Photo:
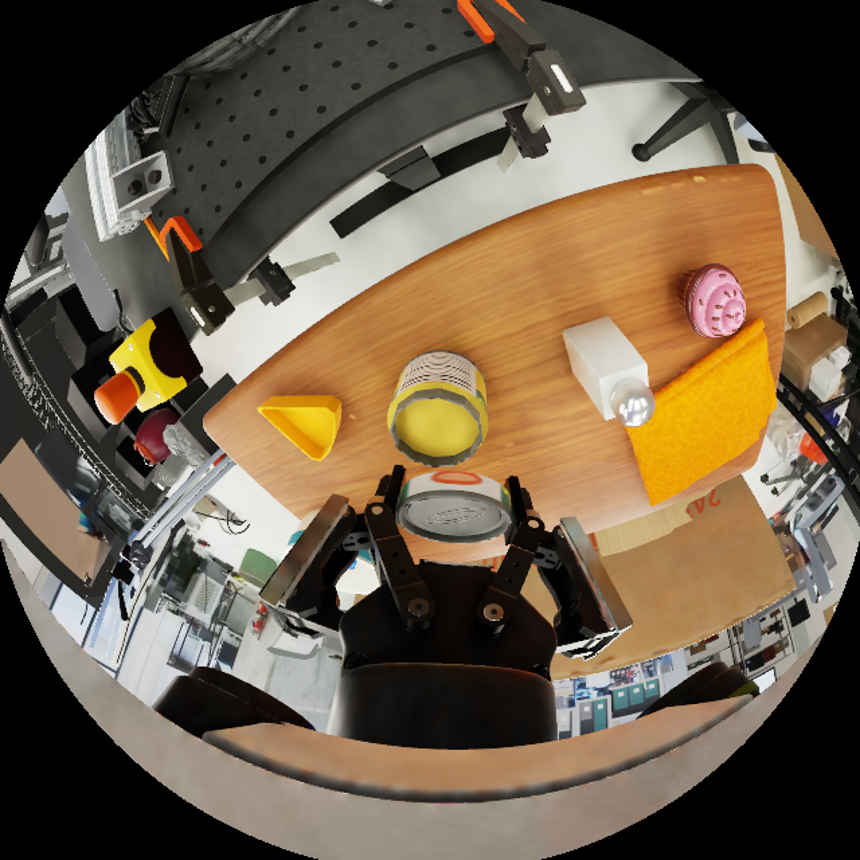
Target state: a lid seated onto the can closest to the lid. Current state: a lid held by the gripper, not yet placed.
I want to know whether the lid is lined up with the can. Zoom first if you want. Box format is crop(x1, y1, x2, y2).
crop(370, 310, 600, 540)
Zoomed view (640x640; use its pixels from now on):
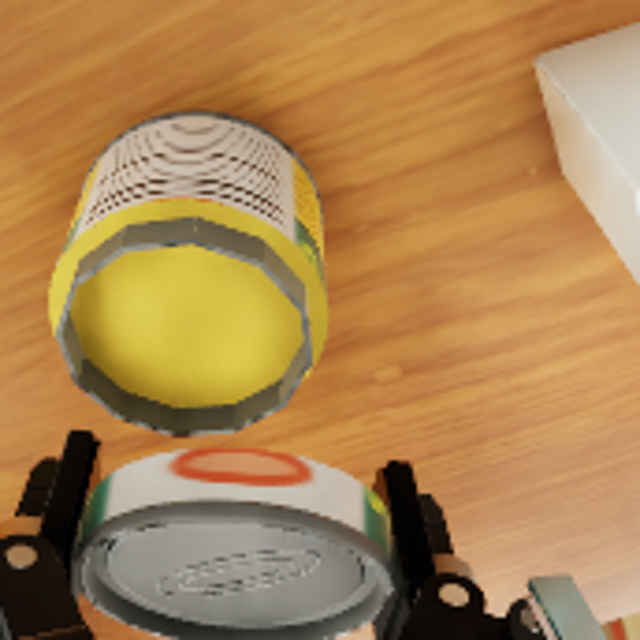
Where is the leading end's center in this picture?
(237, 532)
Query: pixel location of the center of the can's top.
(183, 347)
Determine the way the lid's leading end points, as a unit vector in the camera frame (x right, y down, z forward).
[0.11, -0.75, 0.65]
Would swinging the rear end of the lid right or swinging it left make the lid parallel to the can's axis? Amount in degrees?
0°
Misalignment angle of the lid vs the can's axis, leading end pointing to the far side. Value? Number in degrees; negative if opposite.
-9
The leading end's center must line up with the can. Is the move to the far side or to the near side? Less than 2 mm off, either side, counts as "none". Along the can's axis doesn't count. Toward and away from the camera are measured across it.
Near side
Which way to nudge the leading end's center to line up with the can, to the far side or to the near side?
Near side
